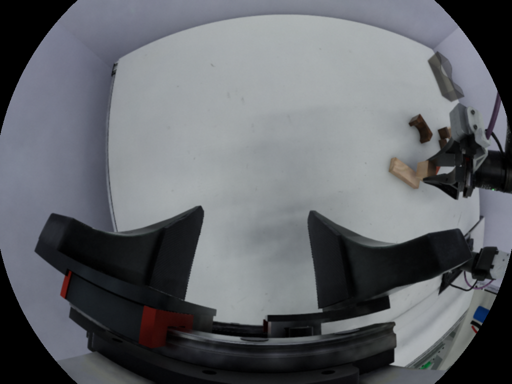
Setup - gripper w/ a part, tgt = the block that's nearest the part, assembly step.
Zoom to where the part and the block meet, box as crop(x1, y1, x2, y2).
crop(340, 150, 440, 250)
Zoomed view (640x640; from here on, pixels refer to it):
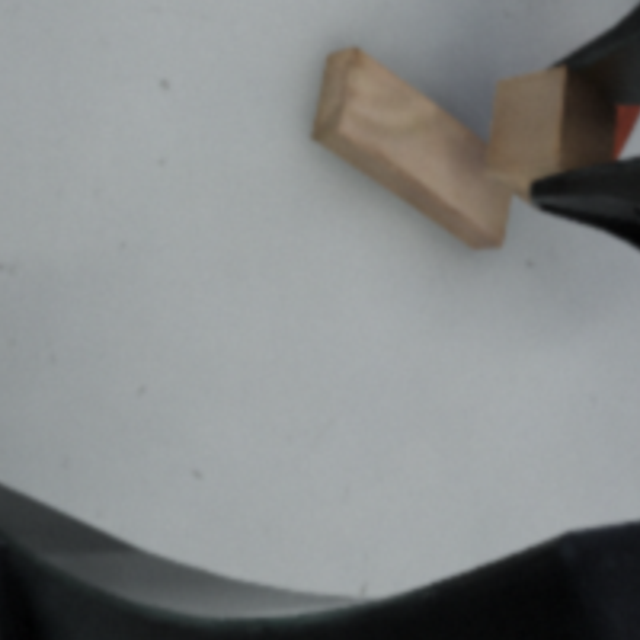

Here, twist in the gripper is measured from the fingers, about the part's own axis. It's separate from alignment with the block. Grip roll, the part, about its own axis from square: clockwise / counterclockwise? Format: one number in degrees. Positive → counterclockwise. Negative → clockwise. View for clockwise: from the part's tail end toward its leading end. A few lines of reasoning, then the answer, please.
Across its leading end, its midline runs from (511, 193) to (522, 100)
Square in the fingers, that would run from (512, 194) to (521, 99)
So it's rolled about 2° clockwise
So: -2

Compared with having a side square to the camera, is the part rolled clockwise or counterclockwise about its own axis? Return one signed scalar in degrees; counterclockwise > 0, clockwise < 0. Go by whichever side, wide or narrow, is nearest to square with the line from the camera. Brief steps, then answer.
Across its leading end, its midline runs from (511, 193) to (522, 100)
Square to the camera, that would run from (524, 196) to (509, 96)
So it's rolled about 28° clockwise
So: -28

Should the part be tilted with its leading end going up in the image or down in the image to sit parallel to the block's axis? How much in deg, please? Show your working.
Leading end at (517, 146)
30 mm back along its center line: (588, 135)
If it were straight, that would be at (589, 135)
The difference has a component of 0.1 px up in the image
At about 3.59 px/mm, that's 0.1 / 3.59 = 0.0 mm
Its tail end leans asin(0.0 / 30) = 0° that way
So: 0°

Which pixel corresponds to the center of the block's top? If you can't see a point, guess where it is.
(436, 150)

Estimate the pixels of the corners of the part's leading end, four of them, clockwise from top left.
(495, 80), (548, 120), (537, 211), (483, 174)

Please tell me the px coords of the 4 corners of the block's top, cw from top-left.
(355, 43), (517, 166), (503, 249), (339, 133)

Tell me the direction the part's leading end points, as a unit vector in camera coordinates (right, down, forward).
[0.01, 0.03, 1.00]

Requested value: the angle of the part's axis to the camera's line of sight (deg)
52°

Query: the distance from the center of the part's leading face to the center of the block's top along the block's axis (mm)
33.0 mm

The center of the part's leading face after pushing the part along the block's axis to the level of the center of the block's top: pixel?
(445, 157)

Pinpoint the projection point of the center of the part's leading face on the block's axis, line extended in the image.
(508, 138)
